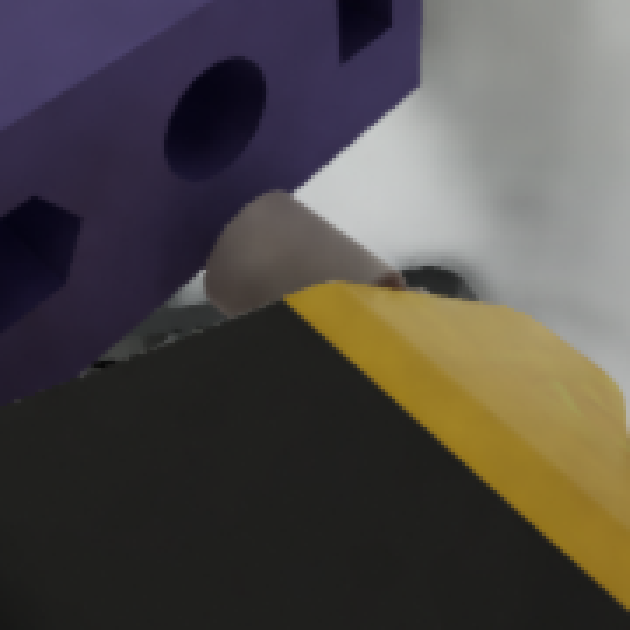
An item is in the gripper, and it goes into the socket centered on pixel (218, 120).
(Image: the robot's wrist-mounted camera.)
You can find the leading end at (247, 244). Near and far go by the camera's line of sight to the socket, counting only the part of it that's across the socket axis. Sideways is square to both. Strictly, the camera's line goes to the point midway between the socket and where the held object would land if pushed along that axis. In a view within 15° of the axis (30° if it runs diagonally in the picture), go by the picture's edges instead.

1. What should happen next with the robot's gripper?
Tilt the item's tail end 4° nearer to the camera, pivoting on its leading end. Move the item 12.5 mm toward the top of the picture and 12.0 mm nearer to the camera. Then slide it straight in.
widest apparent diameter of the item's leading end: 133 px
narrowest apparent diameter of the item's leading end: 57 px
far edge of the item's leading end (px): (271, 257)
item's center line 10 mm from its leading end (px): (297, 283)
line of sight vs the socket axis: 53°
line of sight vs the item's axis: 64°
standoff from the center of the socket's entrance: 9.0 mm
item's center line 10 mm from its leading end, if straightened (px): (296, 280)
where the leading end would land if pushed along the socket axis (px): (207, 214)
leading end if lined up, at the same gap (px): (260, 147)
